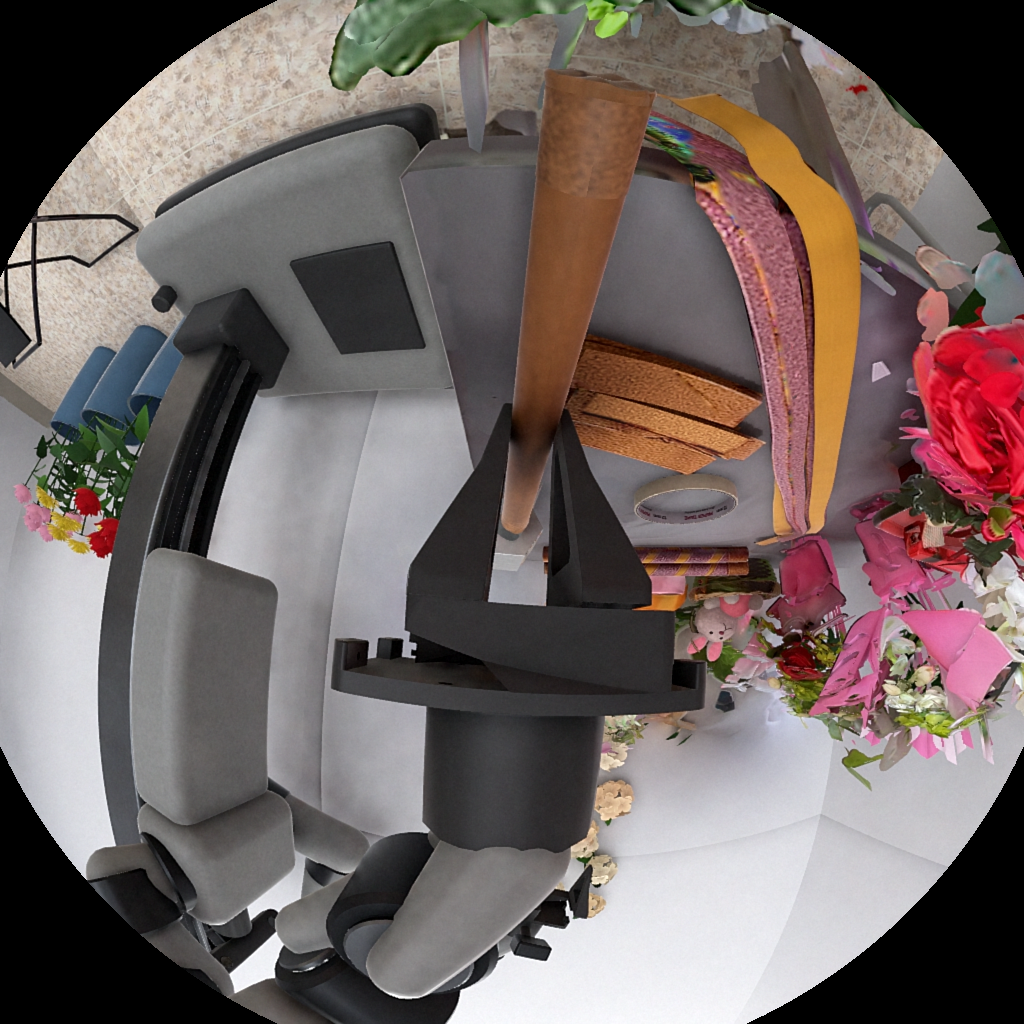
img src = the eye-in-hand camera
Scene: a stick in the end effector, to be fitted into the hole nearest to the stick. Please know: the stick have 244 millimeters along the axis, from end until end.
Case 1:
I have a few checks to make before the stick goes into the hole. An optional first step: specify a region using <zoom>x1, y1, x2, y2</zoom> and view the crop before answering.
<zoom>460, 470, 560, 570</zoom>
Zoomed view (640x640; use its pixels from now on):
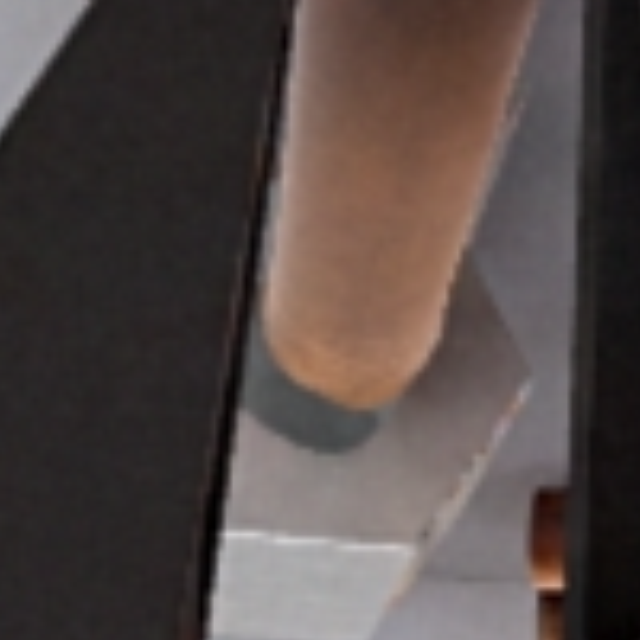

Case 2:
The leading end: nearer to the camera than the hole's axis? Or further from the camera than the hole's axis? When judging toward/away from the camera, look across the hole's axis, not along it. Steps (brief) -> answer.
Leading end at [352, 321], hole at [319, 358]
Gap along the axis ≈ 2.4 mm
Pushed straight in, it lands at [350, 328]
Its miss has a component of 36.7 px further from the camera
Scale that way ≈ 8.95 px/mm
Offset = 36.7 / 8.95 = 4.1 mm
Answer: Further

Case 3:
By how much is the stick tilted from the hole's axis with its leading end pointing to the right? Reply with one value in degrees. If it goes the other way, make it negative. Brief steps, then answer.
Leading end at [352, 321]
50 mm back along its center line: [385, 155]
If it were straight, that would be at [397, 154]
The difference has a component of 11.4 px to the left
At about 11.48 px/mm, that's 11.4 / 11.48 = 1.0 mm
Its rear end leans asin(1.0 / 50) = 1° that way, so its leading end points to the right
Answer: 1
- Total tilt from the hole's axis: 1°
